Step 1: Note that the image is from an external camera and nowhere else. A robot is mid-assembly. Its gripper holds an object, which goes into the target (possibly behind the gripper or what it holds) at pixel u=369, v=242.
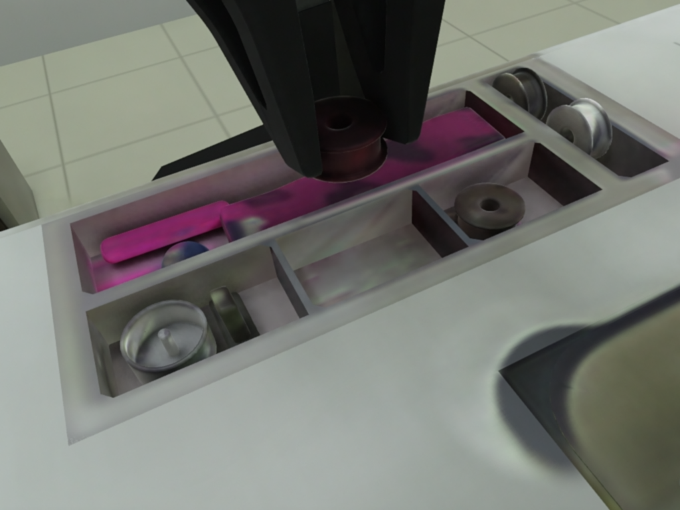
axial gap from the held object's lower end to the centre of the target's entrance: 32 mm
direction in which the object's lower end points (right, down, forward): [0.08, 0.68, 0.73]
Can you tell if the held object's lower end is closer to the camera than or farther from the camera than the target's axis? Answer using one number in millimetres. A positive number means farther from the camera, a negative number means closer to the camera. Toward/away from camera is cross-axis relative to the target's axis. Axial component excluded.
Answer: -3
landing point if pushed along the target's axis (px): [351, 251]
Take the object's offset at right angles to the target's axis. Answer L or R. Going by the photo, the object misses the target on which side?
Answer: L
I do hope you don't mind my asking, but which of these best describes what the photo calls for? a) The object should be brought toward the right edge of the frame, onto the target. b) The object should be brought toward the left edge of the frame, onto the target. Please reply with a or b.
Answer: a
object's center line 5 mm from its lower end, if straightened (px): [339, 134]
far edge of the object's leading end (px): [340, 127]
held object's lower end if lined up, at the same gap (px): [362, 144]
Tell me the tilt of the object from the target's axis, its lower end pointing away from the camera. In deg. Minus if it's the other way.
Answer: 0
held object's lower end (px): [341, 153]
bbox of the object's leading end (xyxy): [296, 127, 387, 182]
